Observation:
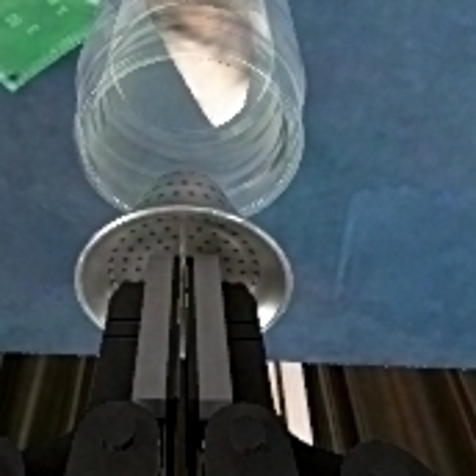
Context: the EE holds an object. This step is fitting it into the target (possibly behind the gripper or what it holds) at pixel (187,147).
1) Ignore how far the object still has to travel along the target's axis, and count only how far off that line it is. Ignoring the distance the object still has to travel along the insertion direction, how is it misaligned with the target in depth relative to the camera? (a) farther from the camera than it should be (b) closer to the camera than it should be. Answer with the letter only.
a
